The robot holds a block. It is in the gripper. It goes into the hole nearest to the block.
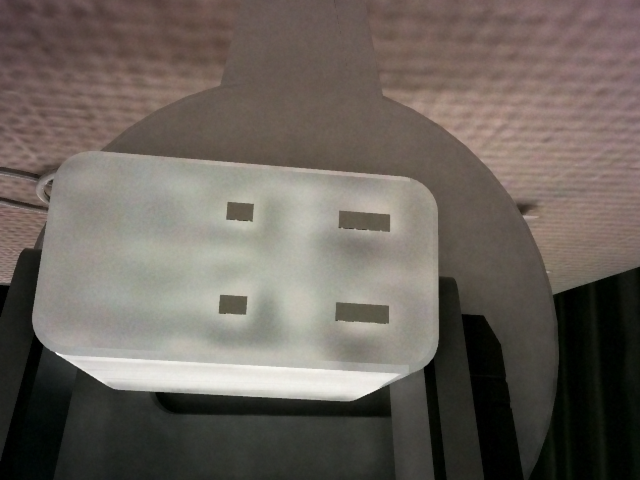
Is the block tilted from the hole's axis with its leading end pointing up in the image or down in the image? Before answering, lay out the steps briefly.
Leading end at (239, 324)
30 mm back along its center line: (242, 290)
If it were straight, that would be at (240, 306)
The difference has a component of 15.2 px up in the image
At about 6.41 px/mm, that's 15.2 / 6.41 = 2.4 mm
Its tail end leans asin(2.4 / 30) = 5° that way, so its leading end points down in the image
=> down
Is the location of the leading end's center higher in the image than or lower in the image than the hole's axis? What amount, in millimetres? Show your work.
Leading end at (239, 324), hole at (296, 331)
Gap along the axis ≈ 5.8 mm
Pushed straight in, it lands at (239, 327)
Its miss has a component of 4.2 px up in the image
Scale that way ≈ 4.96 px/mm
Offset = 4.2 / 4.96 = 0.8 mm
=> higher, 0.8 mm
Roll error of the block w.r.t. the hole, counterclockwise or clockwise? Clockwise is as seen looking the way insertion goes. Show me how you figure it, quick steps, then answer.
Across its leading end, its midline runs from (102, 316) to (371, 332)
Matched to the hole, that would run from (102, 320) to (371, 328)
So it's rolled about 2° clockwise
=> clockwise
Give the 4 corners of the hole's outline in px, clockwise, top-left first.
(157, 245), (435, 256), (437, 418), (146, 413)
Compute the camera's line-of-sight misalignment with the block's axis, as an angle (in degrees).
10 degrees
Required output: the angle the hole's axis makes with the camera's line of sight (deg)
7 degrees
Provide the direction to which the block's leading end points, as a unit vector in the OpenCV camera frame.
[-0.12, 0.28, 0.95]
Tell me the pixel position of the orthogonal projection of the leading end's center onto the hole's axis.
(299, 329)
